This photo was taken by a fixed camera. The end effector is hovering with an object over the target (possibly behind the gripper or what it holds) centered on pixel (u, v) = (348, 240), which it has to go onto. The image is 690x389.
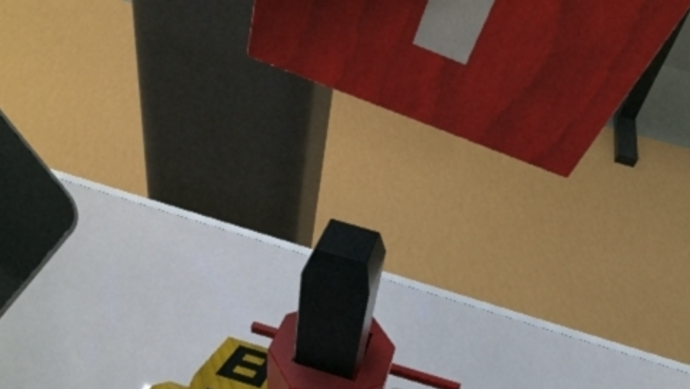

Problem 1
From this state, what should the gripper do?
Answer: Tilt the object's top 9 degrees left and 4 degrees away from the camera, pivoting on its lower end. Roll it 10 degrees clockwise, as seen from its top. Move the object 6.3 mm left and 2.4 mm away from the camera. Then guide it straight on.
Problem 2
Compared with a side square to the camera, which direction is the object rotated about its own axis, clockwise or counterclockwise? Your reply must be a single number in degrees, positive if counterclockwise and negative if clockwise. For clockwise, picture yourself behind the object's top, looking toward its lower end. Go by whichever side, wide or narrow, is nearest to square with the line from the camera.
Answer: 4
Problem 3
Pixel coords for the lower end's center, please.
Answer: [422, 79]
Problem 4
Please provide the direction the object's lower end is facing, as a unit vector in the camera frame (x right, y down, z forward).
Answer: [-0.29, 0.59, 0.76]
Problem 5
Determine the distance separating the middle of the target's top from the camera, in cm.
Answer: 9.9 cm
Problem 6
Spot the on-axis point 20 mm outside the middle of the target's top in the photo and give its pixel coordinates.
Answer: [364, 132]
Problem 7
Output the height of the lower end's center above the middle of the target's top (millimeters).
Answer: 30.2 mm
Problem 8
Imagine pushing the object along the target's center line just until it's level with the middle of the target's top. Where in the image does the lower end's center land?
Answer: [384, 256]
